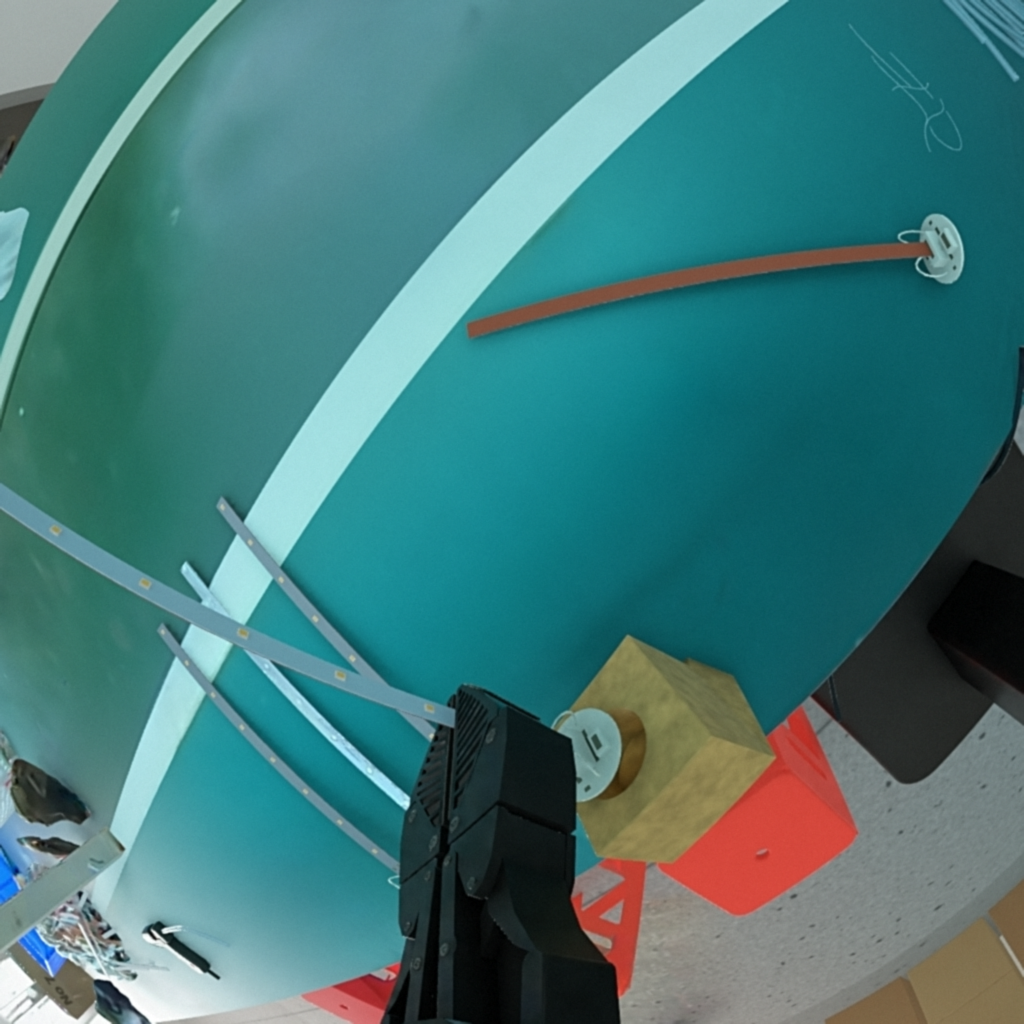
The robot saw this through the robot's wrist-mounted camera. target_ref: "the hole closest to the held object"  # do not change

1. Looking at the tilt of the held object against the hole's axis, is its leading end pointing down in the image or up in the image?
up

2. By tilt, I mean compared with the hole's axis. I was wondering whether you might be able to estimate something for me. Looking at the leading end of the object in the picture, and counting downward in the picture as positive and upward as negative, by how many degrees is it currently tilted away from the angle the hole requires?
-2°

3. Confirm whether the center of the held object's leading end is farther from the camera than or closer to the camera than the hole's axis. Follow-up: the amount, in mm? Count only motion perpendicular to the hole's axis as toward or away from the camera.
farther, 2.1 mm

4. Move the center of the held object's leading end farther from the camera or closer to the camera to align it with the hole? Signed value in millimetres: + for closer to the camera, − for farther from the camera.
2.1

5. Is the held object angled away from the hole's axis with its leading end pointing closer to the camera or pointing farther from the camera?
farther

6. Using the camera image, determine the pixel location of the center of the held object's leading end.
(584, 755)

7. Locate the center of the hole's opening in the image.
(609, 753)

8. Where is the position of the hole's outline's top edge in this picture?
(624, 707)

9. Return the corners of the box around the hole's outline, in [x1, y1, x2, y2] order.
[576, 707, 646, 799]

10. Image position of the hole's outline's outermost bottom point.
(593, 798)

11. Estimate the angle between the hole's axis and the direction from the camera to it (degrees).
48 degrees

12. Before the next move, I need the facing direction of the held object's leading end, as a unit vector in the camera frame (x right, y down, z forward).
[0.77, 0.46, 0.43]

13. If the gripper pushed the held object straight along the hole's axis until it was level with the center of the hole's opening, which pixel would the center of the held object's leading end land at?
(603, 760)

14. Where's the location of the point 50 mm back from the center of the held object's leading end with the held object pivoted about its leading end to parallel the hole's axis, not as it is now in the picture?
(488, 723)
